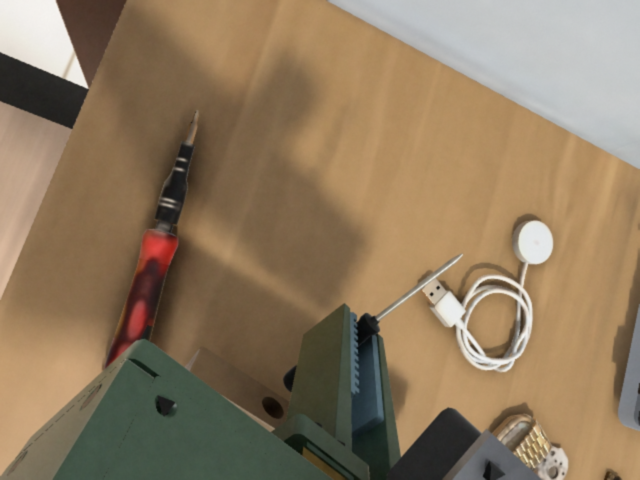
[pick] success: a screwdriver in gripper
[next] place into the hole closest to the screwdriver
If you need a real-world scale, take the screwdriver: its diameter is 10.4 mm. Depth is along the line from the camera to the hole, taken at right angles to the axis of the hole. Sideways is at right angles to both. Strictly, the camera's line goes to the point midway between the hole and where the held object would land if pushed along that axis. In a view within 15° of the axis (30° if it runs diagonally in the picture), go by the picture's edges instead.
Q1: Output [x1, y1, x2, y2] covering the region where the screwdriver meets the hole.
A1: [240, 350, 340, 450]
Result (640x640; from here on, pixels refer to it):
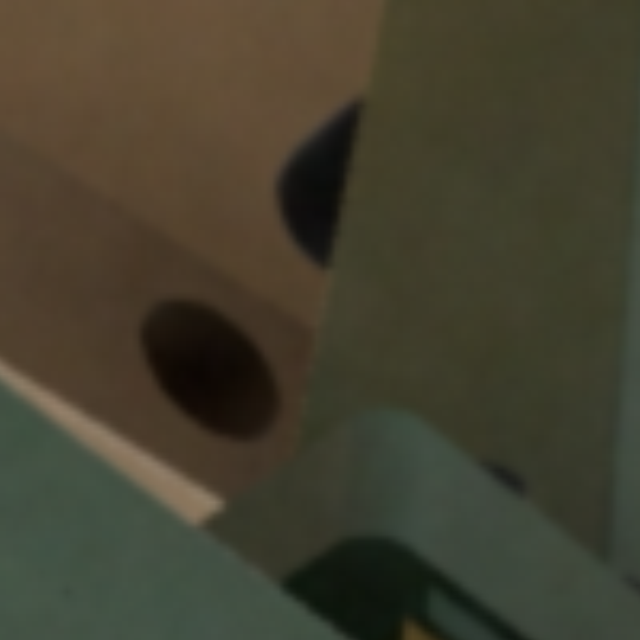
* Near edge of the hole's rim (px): [177, 406]
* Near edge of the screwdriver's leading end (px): [288, 254]
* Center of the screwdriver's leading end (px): [314, 225]
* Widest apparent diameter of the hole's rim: 172 px
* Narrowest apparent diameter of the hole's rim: 99 px
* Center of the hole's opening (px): [211, 368]
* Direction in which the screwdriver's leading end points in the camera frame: [-0.72, 0.62, 0.32]
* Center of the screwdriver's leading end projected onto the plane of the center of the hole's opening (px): [252, 294]
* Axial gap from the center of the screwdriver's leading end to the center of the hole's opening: 7.1 mm
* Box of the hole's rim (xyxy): [141, 298, 280, 440]

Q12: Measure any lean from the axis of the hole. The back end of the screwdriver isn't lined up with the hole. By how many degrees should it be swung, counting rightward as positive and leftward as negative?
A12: -9°

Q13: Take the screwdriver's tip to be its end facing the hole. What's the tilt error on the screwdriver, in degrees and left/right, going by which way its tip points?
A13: 9° left

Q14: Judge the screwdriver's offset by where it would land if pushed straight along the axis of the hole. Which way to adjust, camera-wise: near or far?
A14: Near.

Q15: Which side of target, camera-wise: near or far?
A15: Far.
